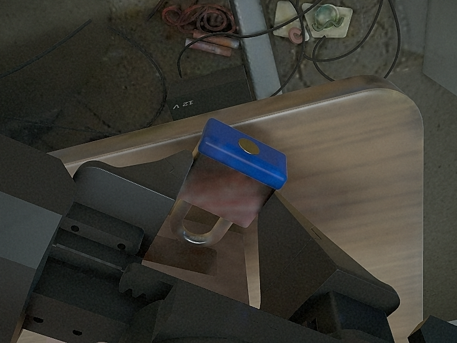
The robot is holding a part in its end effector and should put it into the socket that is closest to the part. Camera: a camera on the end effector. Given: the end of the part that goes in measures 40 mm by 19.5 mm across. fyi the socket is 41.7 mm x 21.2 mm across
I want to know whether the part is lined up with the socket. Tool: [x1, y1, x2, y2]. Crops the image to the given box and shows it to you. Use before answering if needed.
[60, 60, 280, 280]
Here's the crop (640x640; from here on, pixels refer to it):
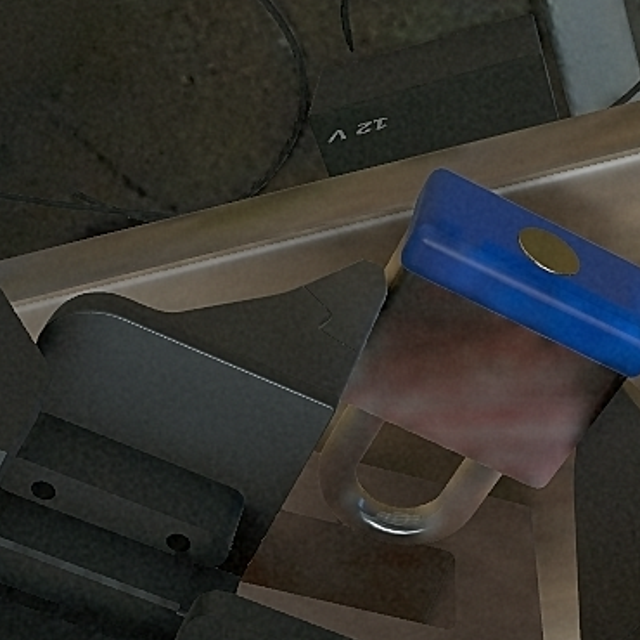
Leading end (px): (366, 530)
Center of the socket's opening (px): (349, 564)
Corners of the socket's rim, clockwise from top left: (246, 501), (455, 552), (456, 631), (229, 579)
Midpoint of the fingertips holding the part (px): (496, 340)
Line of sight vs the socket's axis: 49°
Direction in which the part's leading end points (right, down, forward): [-0.46, 0.71, 0.54]
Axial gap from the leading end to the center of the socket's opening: 4.9 mm
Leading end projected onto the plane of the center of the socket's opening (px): (358, 549)
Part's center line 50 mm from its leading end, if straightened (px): (450, 310)
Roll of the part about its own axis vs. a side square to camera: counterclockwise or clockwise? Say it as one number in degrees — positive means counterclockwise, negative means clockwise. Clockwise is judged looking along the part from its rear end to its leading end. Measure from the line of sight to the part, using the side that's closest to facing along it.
14
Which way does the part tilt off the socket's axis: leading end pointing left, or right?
Left
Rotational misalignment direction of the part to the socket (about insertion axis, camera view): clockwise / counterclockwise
clockwise
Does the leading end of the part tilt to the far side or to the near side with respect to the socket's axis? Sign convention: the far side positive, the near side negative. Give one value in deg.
5
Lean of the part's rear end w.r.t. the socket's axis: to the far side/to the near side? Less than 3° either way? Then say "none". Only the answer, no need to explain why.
Near side
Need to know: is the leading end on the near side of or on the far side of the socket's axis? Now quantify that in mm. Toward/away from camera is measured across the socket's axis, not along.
Far side, 4.9 mm
